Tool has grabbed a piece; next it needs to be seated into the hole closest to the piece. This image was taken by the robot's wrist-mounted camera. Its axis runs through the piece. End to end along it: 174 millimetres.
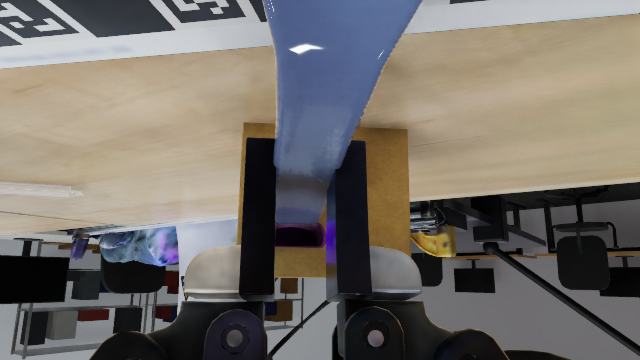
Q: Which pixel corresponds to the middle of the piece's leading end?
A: (293, 220)
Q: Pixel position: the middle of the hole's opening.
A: (292, 231)
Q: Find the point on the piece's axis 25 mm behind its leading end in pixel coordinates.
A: (297, 204)
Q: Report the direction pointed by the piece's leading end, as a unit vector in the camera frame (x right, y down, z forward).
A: [-0.10, 0.31, 0.95]
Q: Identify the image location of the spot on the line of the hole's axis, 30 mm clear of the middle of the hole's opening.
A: (294, 222)
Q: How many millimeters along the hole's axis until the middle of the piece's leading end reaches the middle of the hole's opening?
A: Unclear when looking along the axis: probably 0 to 10 mm. A side view would settle it.
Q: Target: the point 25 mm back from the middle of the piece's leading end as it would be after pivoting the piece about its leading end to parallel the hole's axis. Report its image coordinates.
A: (295, 211)
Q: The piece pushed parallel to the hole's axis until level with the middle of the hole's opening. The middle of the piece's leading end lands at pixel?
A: (293, 221)
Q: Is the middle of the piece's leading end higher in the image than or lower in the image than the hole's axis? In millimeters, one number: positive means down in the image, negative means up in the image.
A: -4.1
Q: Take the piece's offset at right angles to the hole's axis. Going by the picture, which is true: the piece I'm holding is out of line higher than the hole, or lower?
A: higher
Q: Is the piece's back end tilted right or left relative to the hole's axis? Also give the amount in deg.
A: 0.9 deg right
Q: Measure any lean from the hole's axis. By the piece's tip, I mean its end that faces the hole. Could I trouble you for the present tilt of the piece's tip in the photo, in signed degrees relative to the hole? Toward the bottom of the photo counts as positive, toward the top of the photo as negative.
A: +5.5°
